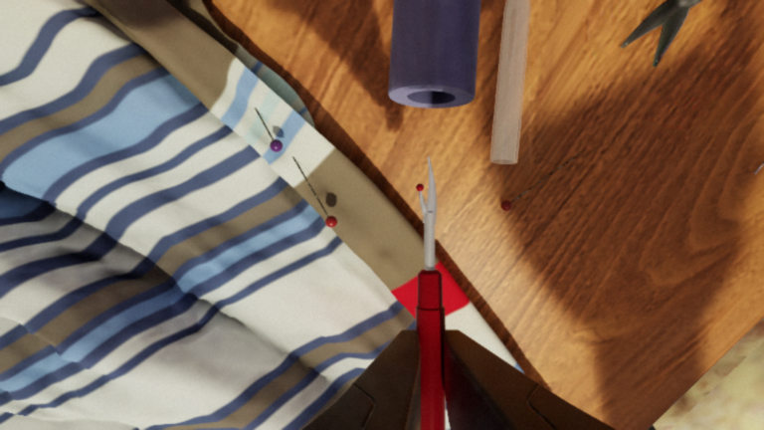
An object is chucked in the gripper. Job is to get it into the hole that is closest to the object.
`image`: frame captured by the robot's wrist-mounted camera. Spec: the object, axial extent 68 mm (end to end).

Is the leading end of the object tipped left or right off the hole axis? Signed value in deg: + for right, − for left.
-4
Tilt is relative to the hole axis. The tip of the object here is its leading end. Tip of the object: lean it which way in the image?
Right
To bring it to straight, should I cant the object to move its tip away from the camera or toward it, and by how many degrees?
Tip away from the camera, 2°
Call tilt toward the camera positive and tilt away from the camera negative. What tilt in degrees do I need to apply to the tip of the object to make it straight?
-2°
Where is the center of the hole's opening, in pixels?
(430, 97)
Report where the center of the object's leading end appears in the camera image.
(429, 156)
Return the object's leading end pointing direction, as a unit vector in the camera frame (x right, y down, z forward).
[-0.01, -1.00, -0.03]
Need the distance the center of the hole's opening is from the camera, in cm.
10.6 cm
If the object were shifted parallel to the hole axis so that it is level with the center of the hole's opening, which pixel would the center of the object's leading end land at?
(432, 96)
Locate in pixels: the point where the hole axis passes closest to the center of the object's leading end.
(427, 156)
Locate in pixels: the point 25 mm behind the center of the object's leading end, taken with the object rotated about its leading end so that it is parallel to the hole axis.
(423, 259)
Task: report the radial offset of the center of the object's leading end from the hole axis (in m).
0.0011
